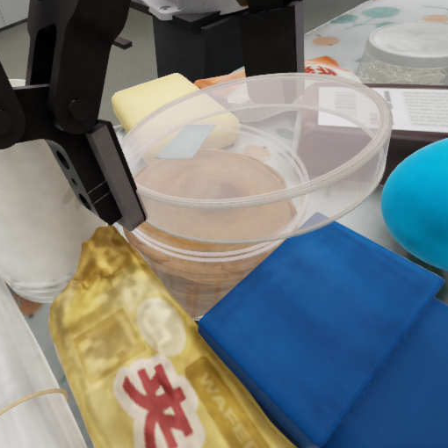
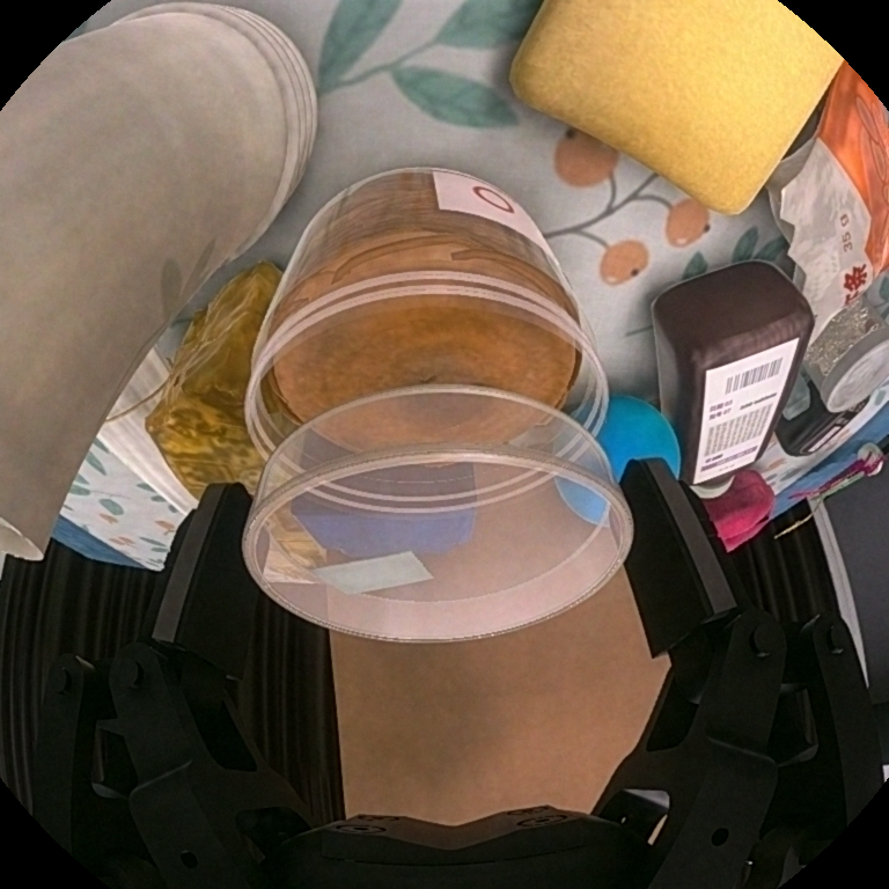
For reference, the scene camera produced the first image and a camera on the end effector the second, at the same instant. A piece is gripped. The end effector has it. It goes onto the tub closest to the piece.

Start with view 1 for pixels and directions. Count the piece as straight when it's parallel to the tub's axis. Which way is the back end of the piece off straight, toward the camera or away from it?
Away from the camera, by 8°.

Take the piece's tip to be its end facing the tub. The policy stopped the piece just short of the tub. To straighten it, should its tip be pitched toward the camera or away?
Its tip should be pitched away from the camera.

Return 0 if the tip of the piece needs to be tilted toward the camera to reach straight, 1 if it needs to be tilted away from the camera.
1

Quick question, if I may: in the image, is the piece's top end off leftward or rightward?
It is off 11° leftward.

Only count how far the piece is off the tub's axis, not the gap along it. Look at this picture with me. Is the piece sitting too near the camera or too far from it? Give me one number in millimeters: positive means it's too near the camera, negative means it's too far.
+8 mm

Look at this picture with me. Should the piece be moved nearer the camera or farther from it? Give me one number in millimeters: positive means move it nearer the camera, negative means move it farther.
-8 mm

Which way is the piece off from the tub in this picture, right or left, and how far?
Right, 11 mm

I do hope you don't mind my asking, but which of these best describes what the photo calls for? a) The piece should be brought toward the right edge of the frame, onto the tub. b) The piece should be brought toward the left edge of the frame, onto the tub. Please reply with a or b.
b

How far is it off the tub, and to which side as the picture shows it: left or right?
11 mm to the right
